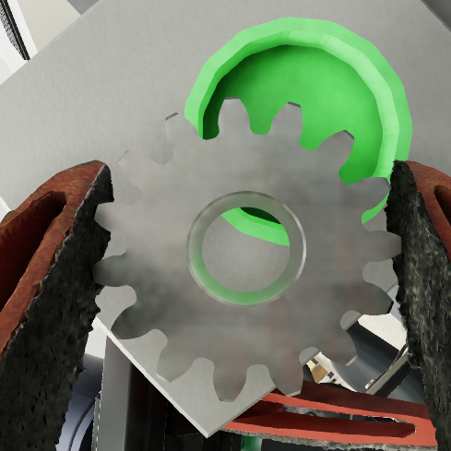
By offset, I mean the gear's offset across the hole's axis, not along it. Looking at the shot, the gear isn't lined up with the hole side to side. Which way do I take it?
Right
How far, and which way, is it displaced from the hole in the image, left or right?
11.6 mm left
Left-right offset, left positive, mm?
11.6 mm
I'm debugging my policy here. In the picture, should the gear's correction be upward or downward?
Upward
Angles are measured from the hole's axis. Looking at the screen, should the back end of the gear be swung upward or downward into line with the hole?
downward
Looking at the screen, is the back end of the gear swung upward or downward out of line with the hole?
upward
